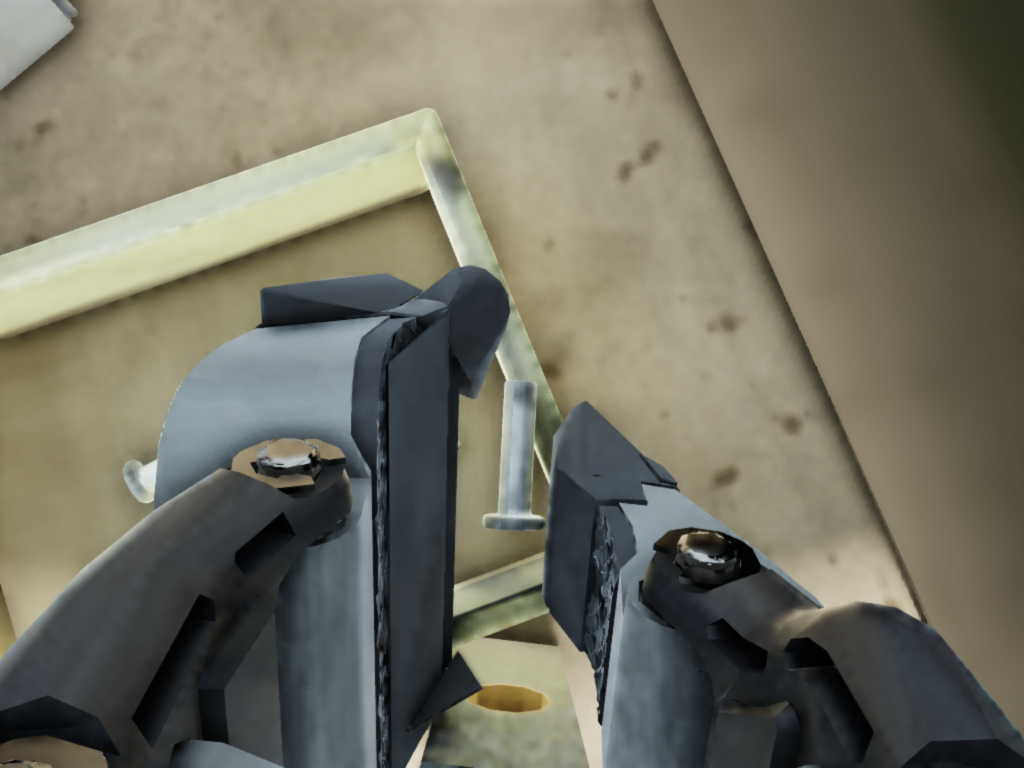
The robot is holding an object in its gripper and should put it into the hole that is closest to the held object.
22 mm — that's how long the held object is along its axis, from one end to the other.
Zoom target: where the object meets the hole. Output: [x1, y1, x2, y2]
[240, 278, 730, 768]
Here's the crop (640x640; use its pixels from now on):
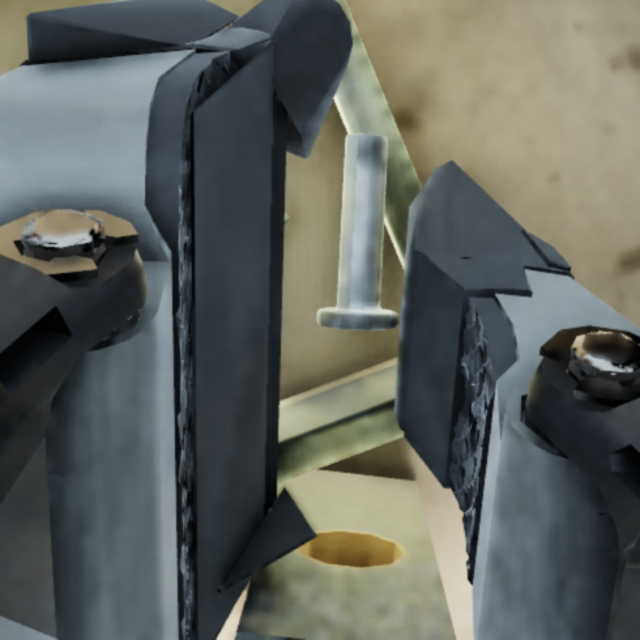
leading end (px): (357, 326)
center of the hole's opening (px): (349, 548)
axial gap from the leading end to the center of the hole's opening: 25 mm
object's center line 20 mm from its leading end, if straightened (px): (376, 156)
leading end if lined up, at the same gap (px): (374, 327)
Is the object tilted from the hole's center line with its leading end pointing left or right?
right
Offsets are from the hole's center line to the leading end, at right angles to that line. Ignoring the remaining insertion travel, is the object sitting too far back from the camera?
No.
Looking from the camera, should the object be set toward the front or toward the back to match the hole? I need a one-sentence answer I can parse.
It should be set toward the back.
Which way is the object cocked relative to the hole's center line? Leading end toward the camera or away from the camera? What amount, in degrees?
0°
